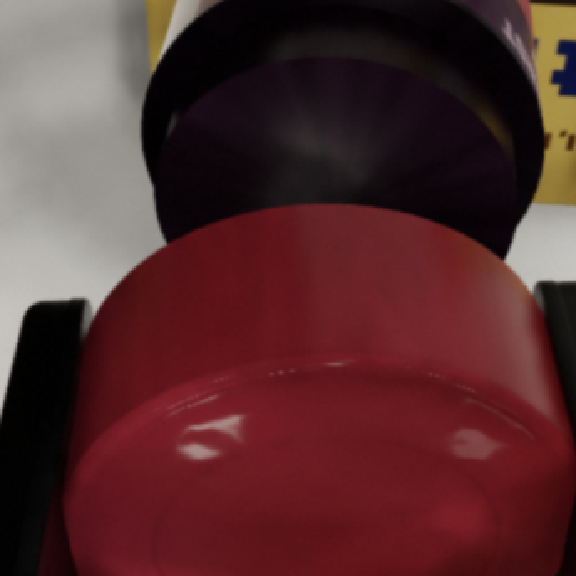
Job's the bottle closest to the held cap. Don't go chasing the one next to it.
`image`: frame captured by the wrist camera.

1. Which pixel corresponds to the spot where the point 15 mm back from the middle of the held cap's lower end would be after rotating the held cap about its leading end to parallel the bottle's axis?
x=305, y=494
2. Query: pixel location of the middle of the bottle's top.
x=334, y=213
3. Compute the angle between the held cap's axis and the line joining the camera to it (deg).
48
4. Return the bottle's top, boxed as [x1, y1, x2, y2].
[154, 56, 518, 340]
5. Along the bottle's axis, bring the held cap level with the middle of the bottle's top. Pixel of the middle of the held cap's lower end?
x=330, y=259
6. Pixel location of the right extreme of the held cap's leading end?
x=544, y=383
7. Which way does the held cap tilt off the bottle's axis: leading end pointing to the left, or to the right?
left
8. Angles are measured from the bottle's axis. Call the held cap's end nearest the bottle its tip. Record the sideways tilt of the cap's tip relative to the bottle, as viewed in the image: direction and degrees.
Left, 7°
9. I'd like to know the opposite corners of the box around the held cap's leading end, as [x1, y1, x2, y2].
[82, 201, 548, 516]
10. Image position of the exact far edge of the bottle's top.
x=320, y=341
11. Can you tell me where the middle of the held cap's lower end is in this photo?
x=317, y=379
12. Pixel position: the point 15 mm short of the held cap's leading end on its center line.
x=324, y=496
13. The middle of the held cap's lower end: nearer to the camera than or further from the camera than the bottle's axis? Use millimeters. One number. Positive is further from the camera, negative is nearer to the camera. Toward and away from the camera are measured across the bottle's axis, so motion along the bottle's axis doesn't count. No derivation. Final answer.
+7.2
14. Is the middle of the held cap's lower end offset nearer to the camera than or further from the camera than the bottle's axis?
further
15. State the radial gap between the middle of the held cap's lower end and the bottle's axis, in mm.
7.2
